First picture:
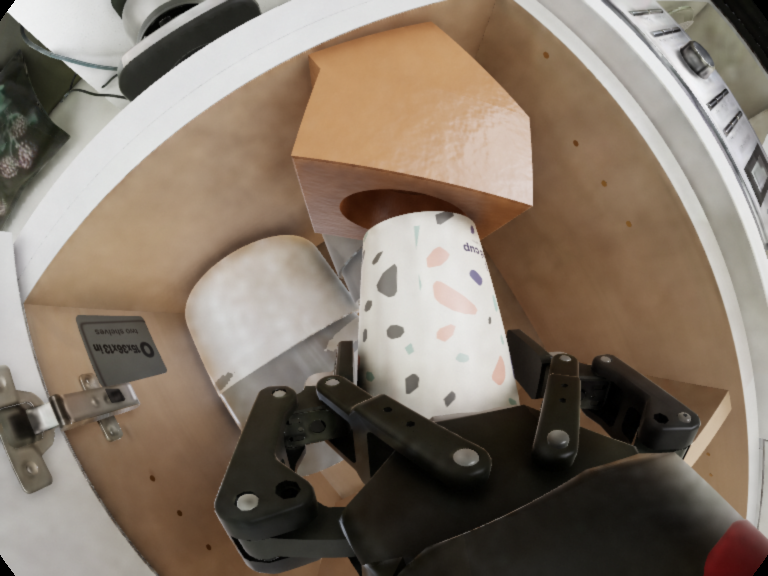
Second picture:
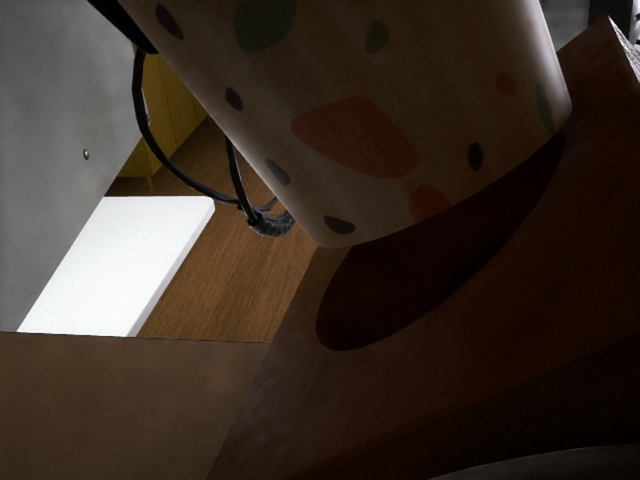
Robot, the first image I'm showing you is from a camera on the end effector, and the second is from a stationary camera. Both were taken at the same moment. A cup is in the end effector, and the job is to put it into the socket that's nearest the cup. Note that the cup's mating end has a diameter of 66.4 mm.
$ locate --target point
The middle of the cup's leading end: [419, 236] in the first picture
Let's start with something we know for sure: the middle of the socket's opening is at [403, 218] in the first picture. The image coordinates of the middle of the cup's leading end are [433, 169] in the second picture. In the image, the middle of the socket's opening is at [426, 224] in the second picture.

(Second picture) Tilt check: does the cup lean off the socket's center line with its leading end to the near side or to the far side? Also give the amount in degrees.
1 degree to the near side

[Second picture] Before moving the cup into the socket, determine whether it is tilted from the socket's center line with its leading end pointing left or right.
Left

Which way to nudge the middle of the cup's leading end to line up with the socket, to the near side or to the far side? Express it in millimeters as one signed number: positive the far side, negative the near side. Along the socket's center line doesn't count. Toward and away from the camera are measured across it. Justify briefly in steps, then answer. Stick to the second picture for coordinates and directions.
The second picture: leading end at [433, 169], socket at [426, 224]
The first picture: leading end at [419, 236], socket at [403, 218]
Let g be the gap along the axis, d the offset away from the second picture's camera, and s the offset to the right in the second picture
s ≈ 9.3 mm
In the second picture it looks 7.5 mm out along the axis: 0.94 g + 0.33 d - 0.01 s = 7.5
In the first picture it looks 8.1 mm out along the axis: 0.94 g - 0.33 d - 0.11 s = 8.1
Solving: g = 8.9 mm, d = -2.3 mm
=> 2.3
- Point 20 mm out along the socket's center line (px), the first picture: [398, 253]
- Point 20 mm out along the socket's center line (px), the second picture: [364, 162]
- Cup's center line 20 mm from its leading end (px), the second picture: [386, 86]
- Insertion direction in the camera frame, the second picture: [0.71, 0.67, 0.23]
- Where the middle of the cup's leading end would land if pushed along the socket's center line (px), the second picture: [460, 197]
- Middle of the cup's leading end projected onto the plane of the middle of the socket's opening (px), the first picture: [421, 220]

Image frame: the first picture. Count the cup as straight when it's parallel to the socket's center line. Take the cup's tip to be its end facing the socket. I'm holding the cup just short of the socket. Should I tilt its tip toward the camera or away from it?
Toward the camera.

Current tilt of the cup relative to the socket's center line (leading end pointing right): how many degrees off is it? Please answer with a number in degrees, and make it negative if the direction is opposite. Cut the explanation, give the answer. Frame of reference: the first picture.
-13

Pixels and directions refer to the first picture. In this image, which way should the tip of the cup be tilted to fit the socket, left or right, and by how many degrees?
Right, 13 degrees
